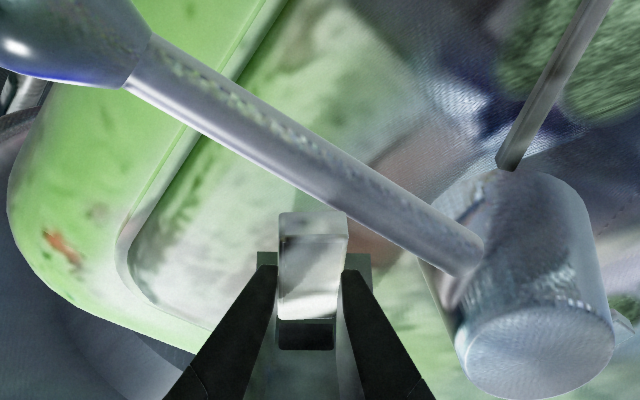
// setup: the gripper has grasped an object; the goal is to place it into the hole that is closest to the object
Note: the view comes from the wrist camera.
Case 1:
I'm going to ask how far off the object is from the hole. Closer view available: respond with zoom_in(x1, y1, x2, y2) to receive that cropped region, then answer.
zoom_in(180, 100, 480, 400)
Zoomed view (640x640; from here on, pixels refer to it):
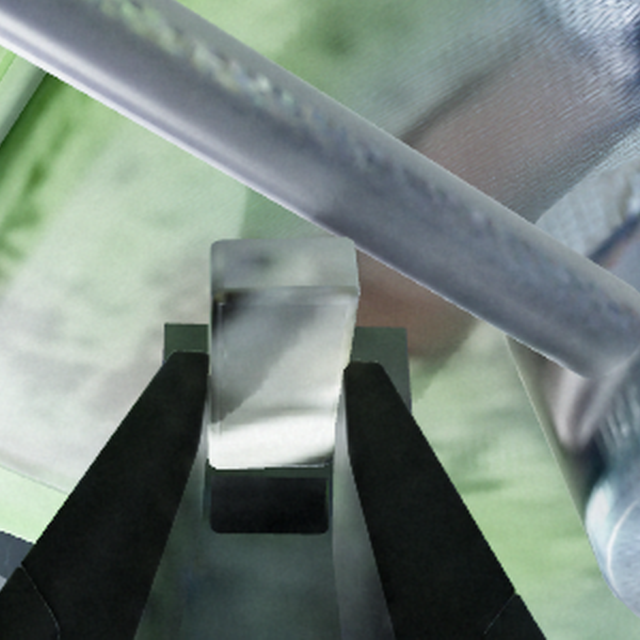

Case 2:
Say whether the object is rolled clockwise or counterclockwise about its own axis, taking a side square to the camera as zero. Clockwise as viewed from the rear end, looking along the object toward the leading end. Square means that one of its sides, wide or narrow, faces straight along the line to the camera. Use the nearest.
Counterclockwise

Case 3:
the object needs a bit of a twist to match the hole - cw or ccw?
cw

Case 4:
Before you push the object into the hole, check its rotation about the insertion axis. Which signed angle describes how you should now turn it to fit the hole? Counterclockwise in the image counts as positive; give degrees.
-3°

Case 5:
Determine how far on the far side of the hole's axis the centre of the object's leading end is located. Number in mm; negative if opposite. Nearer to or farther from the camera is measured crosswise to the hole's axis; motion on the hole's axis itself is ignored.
-6.1

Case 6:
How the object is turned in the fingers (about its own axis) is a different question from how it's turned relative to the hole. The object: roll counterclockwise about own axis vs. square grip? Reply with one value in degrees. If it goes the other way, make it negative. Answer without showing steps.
+6
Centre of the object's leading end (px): [270, 443]
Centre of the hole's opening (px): [269, 505]
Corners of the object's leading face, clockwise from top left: [207, 419], [330, 415], [334, 469], [208, 473]
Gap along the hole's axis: 25.3 mm
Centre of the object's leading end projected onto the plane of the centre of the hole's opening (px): [263, 548]
